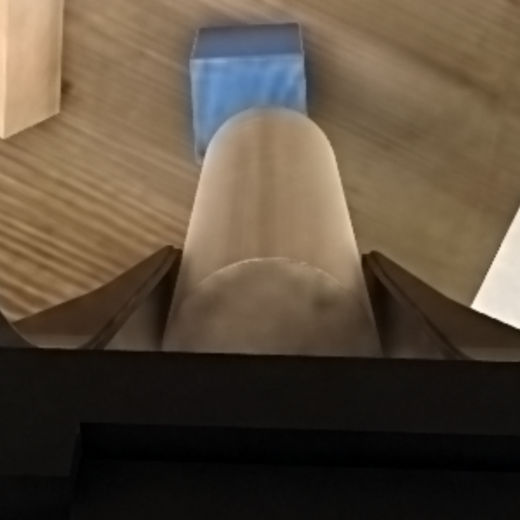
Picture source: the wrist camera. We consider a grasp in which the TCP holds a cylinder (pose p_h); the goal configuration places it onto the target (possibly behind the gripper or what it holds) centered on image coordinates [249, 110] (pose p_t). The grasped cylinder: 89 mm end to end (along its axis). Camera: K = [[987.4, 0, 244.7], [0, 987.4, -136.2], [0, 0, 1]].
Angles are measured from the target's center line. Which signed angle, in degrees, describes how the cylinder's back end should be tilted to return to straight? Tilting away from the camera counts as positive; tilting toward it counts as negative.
+7.3°
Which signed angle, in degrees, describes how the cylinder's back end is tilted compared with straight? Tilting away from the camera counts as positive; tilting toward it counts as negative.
-7.3°
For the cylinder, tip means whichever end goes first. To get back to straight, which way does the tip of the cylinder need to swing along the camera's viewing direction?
Toward the camera
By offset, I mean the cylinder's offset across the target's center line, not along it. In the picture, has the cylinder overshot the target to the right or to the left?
It has overshot to the right.
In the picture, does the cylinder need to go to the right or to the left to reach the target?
It needs to go to the left.
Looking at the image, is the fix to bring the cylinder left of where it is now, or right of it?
The fix is to bring it left.
